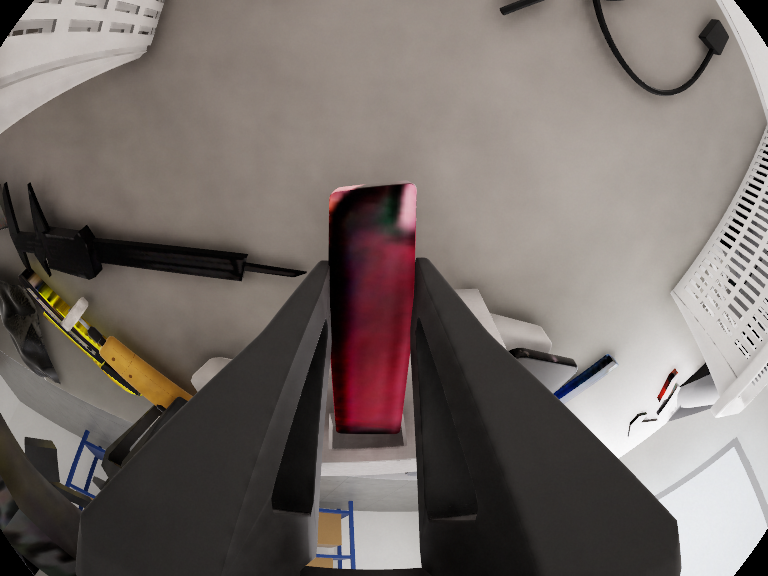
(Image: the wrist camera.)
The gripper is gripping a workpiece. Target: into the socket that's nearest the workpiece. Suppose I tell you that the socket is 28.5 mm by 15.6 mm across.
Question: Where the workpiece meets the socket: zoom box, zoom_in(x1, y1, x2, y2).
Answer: zoom_in(230, 210, 580, 560)
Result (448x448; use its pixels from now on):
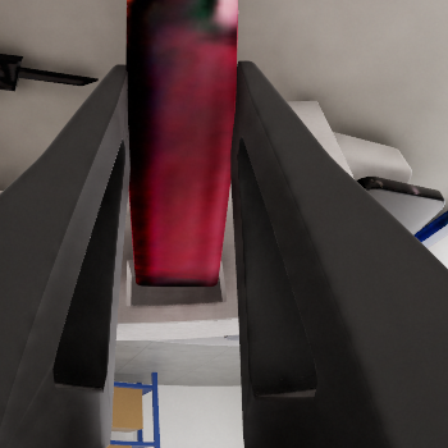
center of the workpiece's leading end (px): [176, 275]
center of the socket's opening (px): [175, 281]
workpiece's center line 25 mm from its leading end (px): [176, 208]
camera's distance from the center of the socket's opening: 12.0 cm
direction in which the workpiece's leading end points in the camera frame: [-0.03, 0.92, 0.40]
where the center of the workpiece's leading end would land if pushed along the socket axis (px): [177, 280]
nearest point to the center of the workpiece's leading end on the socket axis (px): [175, 276]
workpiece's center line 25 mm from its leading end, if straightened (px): [174, 227]
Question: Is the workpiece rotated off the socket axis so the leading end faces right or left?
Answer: left
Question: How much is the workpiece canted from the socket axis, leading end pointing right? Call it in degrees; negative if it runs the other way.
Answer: -2
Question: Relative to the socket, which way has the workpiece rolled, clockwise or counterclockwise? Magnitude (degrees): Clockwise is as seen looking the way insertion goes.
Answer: clockwise, 3 deg
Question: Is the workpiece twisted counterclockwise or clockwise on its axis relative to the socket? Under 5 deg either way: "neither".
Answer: neither
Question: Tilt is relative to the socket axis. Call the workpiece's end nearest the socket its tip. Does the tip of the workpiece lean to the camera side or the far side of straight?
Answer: It leans to the camera side, by 14°.
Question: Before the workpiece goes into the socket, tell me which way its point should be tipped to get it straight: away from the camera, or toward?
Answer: Away
